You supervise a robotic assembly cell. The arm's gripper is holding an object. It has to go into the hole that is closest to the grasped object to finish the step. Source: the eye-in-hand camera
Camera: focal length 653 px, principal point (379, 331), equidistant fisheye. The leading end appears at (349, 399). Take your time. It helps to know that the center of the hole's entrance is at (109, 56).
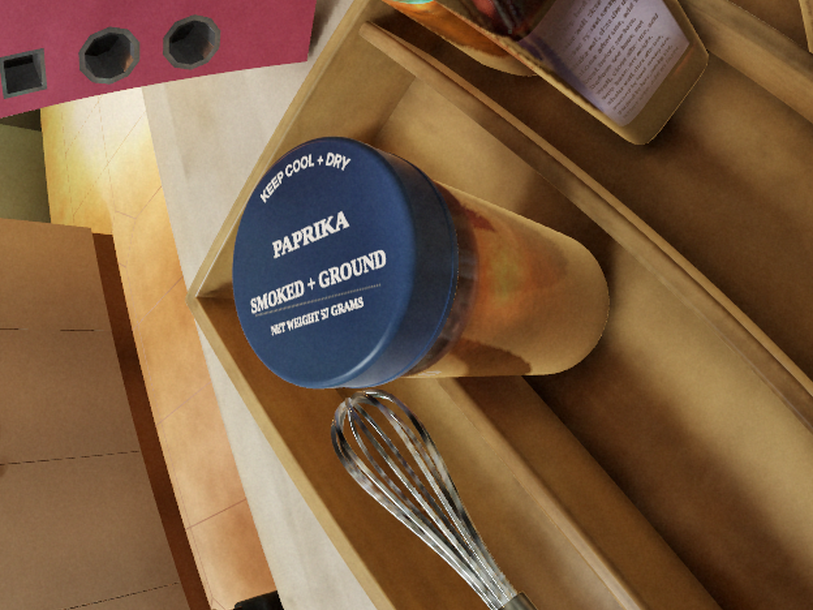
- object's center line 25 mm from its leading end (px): (417, 488)
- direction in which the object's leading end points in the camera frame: [-0.57, -0.70, 0.42]
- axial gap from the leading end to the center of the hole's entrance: 191 mm
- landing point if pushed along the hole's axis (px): (108, 50)
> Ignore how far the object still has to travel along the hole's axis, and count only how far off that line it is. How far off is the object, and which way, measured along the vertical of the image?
2 mm toward the top
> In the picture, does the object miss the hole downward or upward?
It misses upward in the picture.
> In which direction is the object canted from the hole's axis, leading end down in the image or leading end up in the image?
up
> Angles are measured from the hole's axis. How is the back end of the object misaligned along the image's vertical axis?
Tilted down
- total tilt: 4°
